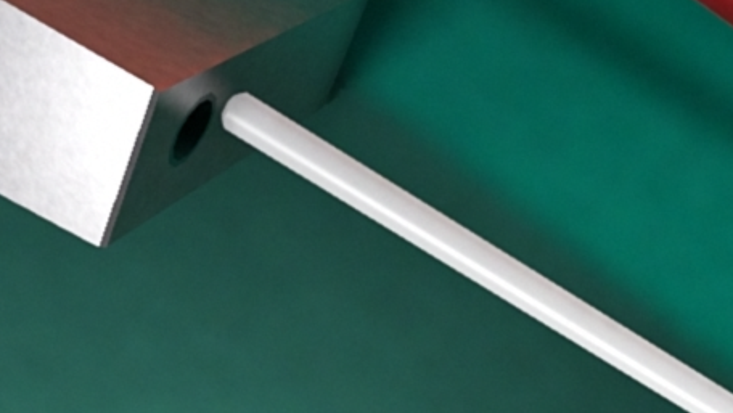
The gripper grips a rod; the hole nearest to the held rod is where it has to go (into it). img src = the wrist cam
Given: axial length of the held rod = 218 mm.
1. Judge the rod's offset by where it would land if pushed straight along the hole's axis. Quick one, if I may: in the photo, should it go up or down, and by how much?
Down, 4 mm
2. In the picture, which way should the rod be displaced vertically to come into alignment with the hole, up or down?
Down
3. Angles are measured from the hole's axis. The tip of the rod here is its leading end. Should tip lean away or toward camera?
toward
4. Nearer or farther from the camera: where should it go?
nearer
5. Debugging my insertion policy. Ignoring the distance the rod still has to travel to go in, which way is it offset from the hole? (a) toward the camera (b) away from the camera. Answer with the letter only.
b
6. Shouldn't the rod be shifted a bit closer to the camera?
Yes
